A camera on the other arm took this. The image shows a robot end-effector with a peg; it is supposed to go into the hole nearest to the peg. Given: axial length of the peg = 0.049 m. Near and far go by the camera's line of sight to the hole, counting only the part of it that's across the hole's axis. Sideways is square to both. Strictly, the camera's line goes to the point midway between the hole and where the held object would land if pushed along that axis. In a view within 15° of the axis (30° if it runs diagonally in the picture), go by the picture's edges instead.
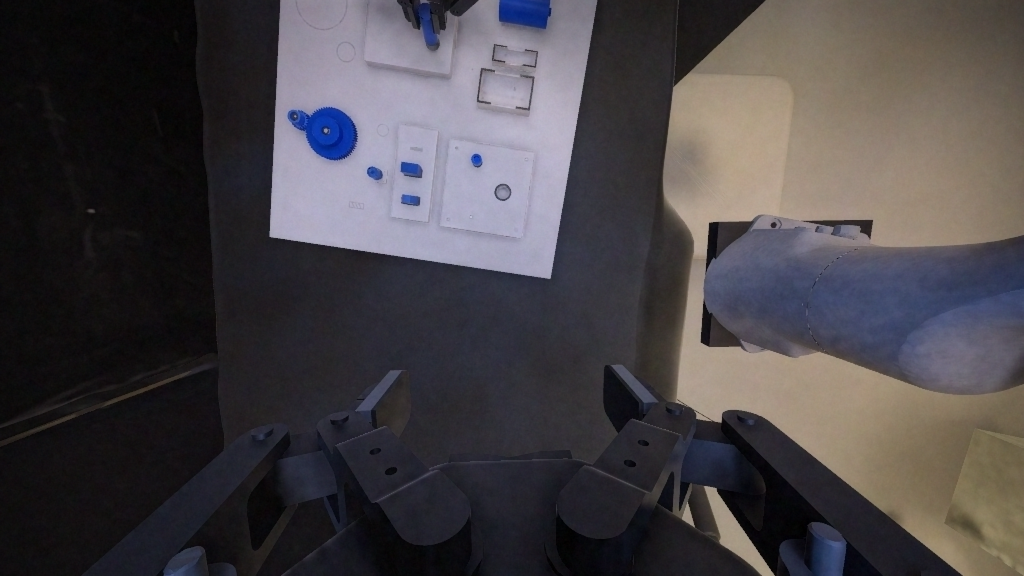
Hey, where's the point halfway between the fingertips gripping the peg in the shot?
[427, 18]
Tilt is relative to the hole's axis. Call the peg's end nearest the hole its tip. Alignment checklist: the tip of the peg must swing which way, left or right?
right
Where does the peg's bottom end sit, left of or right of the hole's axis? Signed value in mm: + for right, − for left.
+0.2
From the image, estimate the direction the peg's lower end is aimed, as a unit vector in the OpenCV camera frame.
[-0.13, -0.17, 0.98]
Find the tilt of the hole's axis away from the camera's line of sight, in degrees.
30°
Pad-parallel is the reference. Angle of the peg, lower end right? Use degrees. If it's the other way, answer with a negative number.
0
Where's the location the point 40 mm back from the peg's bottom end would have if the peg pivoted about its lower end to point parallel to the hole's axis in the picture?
[422, 15]
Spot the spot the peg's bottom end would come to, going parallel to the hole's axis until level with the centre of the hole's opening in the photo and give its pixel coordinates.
[432, 43]
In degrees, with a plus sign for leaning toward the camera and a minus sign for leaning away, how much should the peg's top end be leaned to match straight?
-4°
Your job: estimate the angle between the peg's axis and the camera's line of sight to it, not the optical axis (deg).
27°
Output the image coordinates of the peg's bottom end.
[431, 38]
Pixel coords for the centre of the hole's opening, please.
[432, 43]
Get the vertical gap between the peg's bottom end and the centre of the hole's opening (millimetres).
9.3 mm
